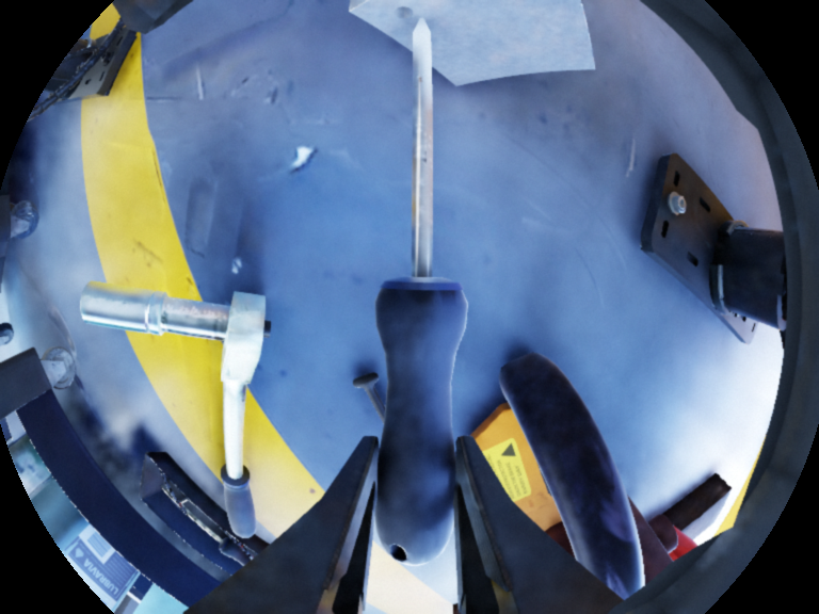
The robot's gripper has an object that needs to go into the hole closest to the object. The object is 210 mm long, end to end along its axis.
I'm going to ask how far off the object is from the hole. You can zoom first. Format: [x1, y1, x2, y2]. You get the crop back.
[370, 0, 480, 110]
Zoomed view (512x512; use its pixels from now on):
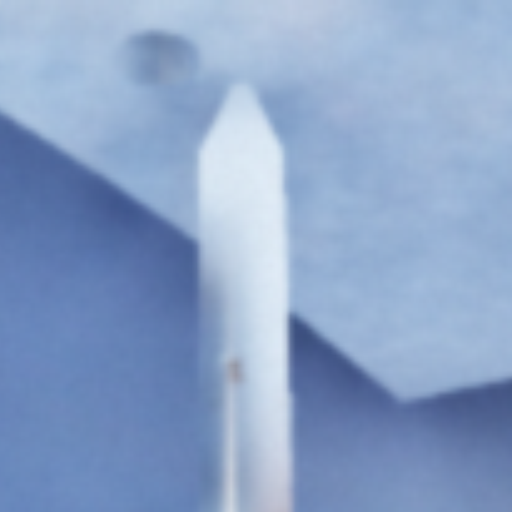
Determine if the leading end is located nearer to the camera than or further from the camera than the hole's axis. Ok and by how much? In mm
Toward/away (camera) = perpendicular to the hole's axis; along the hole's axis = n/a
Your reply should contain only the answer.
Further, 3.4 mm
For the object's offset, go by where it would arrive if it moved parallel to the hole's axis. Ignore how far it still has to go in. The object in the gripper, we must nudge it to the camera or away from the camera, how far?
To the camera, 3.4 mm.
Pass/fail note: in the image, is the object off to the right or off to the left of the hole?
Off to the right
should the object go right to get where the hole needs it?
no
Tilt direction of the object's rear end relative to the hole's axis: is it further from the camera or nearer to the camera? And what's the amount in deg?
Nearer, 6°
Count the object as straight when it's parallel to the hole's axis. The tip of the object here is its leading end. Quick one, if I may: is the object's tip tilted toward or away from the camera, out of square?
Away
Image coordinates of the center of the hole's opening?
[156, 59]
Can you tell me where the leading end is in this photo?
[240, 89]
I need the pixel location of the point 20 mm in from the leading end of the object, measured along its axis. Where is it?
[242, 257]
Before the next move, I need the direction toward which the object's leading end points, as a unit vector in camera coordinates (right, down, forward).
[0.01, -0.99, -0.13]
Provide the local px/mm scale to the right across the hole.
13.6
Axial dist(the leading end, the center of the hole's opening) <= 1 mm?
Yes
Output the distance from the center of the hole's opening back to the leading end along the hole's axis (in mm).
0.4 mm
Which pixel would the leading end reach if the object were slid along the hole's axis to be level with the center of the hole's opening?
[240, 86]
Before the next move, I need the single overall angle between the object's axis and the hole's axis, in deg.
6°
